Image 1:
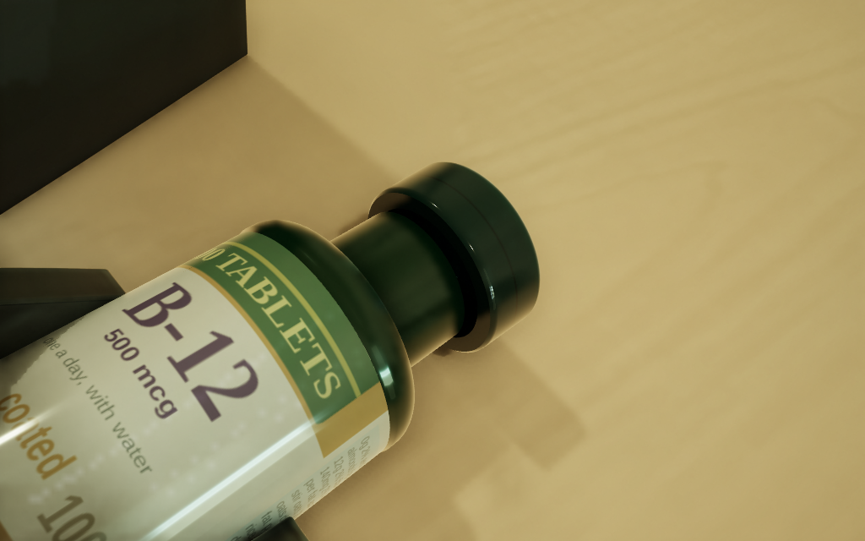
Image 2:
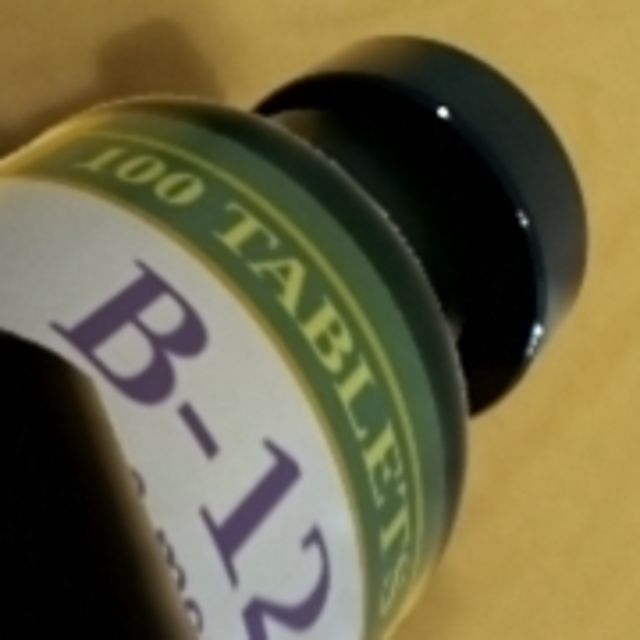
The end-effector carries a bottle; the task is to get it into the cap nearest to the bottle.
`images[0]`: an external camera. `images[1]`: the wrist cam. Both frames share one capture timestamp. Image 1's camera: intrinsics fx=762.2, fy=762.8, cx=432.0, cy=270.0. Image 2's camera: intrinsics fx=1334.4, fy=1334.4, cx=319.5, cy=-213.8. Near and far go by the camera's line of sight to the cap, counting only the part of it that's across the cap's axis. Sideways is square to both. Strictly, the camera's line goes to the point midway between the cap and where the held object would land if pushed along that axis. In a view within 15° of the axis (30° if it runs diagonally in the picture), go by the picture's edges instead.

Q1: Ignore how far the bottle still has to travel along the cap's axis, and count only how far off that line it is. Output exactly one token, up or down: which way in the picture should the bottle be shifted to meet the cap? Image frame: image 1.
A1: down

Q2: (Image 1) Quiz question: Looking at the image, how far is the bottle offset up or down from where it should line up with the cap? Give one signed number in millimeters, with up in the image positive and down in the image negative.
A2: +1.0 mm

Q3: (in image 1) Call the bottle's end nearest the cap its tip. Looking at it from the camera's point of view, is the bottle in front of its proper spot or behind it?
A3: behind

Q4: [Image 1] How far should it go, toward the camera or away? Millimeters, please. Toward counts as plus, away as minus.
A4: +2.9 mm

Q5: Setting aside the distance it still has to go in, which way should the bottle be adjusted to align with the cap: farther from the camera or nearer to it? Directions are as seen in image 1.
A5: Nearer
